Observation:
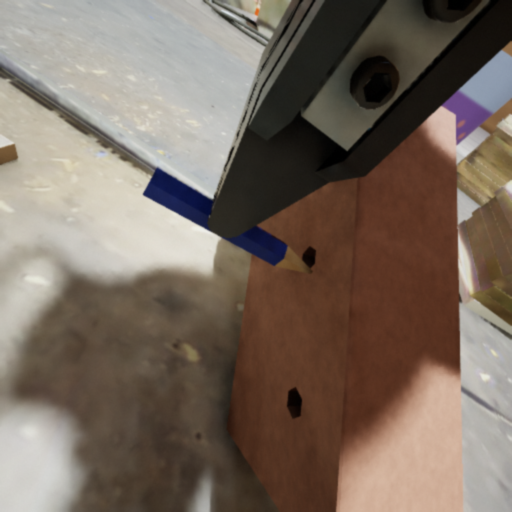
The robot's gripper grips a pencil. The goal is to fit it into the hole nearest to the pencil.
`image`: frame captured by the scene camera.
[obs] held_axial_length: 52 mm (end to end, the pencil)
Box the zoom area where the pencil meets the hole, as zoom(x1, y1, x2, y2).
zoom(210, 200, 370, 360)
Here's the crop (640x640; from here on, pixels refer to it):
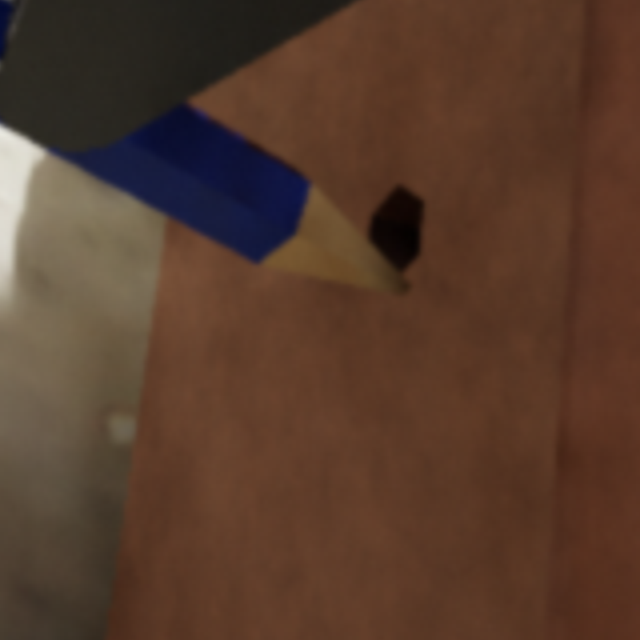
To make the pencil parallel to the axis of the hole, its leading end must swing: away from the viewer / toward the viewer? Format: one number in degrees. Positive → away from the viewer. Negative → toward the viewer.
-6
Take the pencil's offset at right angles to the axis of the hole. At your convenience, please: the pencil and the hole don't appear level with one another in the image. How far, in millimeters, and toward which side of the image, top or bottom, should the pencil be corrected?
Toward the top, 4.1 mm
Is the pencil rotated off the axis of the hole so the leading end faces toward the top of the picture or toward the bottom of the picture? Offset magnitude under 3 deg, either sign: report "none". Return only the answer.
Down
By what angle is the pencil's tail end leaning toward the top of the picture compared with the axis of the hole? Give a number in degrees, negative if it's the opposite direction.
14
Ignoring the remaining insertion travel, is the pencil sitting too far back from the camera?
No.
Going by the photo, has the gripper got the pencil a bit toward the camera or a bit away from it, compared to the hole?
A bit toward the camera, 7.3 mm.
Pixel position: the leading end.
(405, 288)
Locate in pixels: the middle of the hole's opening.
(393, 234)
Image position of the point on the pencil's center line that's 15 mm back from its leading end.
(258, 204)
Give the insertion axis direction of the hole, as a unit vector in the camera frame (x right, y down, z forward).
[0.91, 0.20, 0.36]
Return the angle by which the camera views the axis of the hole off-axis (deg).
58
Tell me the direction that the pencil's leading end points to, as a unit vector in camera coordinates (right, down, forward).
[0.79, 0.43, 0.44]
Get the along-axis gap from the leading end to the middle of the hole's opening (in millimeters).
2.4
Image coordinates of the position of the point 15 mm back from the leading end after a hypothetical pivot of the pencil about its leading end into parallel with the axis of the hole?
(232, 251)
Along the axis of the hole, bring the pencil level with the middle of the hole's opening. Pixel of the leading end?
(431, 294)
